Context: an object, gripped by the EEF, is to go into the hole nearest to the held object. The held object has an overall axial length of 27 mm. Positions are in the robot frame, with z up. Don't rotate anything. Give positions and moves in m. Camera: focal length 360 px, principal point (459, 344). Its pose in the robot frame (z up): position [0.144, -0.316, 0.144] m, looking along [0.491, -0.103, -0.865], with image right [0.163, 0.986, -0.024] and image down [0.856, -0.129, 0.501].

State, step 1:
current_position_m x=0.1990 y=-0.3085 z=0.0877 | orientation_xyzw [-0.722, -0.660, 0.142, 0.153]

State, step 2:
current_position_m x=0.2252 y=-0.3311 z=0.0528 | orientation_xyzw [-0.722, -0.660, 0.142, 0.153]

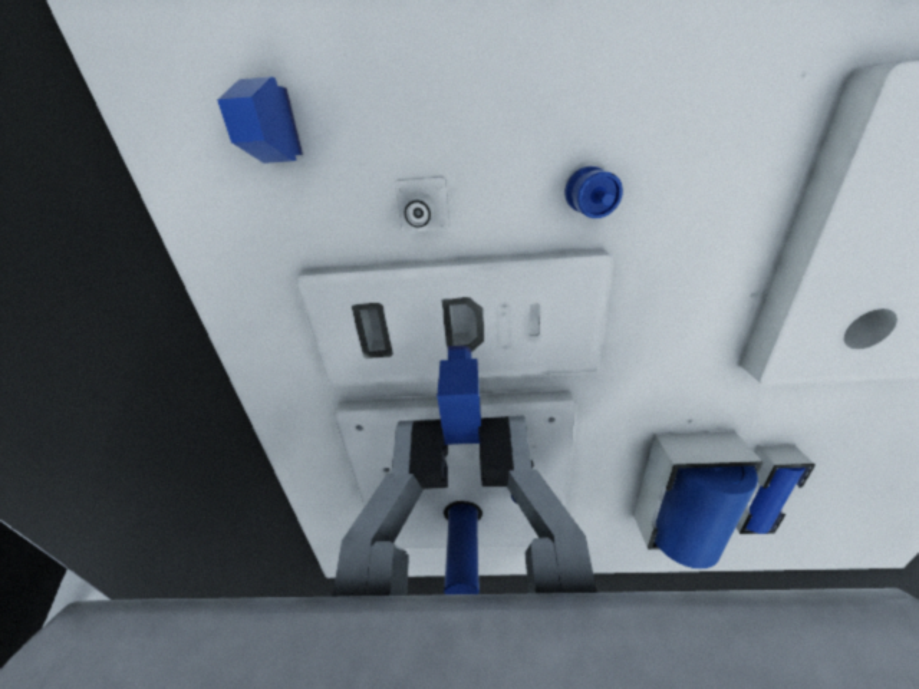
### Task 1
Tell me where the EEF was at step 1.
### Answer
x=0.1990 y=-0.3085 z=0.0877

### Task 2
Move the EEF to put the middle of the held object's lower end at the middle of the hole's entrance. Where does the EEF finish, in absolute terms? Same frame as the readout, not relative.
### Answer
x=0.2193 y=-0.3295 z=0.0342
